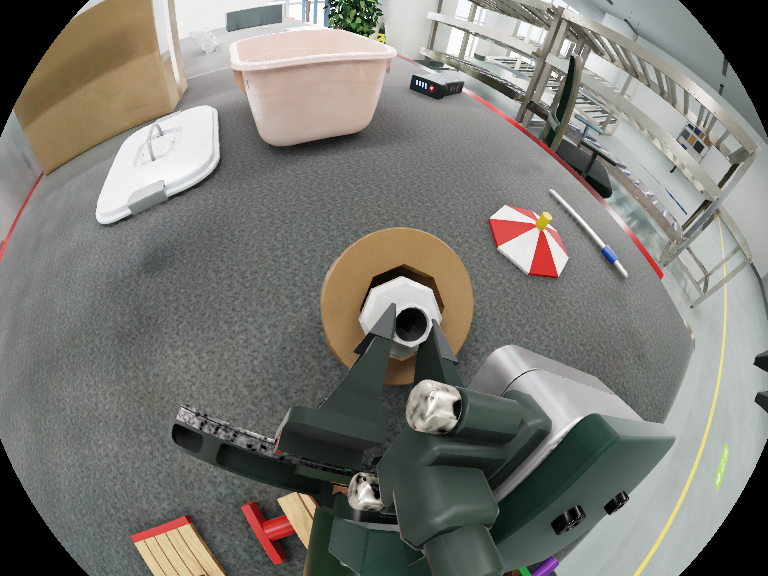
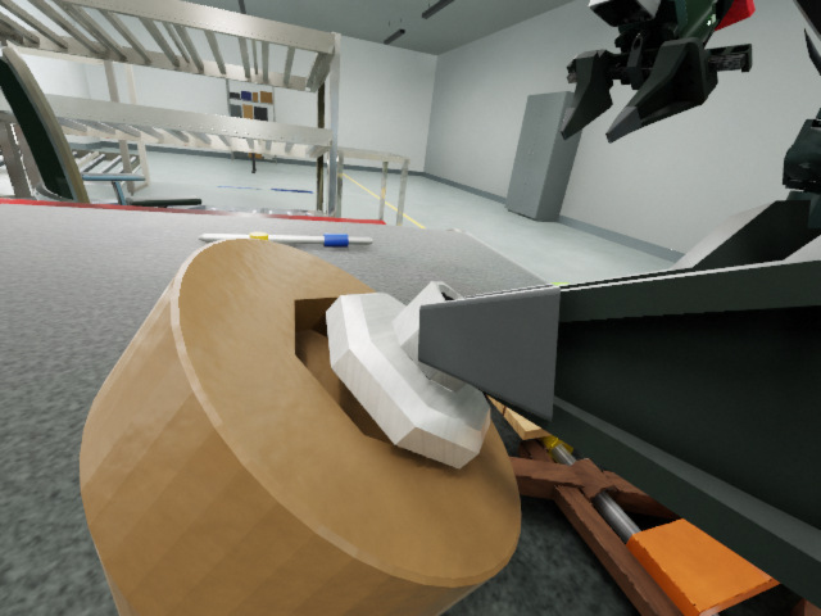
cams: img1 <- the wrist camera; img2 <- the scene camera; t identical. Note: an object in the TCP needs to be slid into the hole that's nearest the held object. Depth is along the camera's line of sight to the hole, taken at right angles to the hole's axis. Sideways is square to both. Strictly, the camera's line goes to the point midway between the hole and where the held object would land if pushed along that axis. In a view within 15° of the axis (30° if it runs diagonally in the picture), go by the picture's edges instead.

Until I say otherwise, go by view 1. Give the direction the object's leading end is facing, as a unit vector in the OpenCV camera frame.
[-0.22, -0.07, 0.97]
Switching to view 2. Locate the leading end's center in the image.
(403, 377)
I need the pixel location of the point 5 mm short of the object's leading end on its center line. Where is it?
(416, 364)
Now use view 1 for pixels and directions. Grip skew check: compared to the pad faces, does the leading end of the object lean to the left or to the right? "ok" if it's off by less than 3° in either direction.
ok
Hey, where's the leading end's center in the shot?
(399, 318)
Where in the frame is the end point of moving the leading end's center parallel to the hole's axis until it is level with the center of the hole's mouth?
(398, 317)
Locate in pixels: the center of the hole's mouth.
(404, 308)
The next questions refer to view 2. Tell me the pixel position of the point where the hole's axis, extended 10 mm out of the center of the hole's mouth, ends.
(405, 340)
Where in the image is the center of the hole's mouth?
(380, 366)
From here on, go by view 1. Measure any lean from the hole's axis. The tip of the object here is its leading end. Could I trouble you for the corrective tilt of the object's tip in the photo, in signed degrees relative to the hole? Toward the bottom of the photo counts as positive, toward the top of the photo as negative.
+1.8°
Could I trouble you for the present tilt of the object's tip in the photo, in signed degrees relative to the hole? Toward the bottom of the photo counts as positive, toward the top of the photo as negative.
-1.8°
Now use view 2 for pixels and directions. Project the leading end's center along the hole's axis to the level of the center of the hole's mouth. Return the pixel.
(394, 386)
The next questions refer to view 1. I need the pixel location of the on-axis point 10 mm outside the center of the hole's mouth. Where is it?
(409, 310)
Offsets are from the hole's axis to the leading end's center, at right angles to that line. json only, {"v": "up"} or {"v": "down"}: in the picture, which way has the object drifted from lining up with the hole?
{"v": "down"}
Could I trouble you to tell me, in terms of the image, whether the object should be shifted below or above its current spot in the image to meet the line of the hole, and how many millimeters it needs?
Above, 6.2 mm
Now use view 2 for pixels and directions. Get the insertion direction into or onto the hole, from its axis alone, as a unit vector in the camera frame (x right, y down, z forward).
[-0.65, 0.71, 0.27]
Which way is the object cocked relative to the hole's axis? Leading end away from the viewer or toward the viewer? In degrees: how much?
away, 0.6°
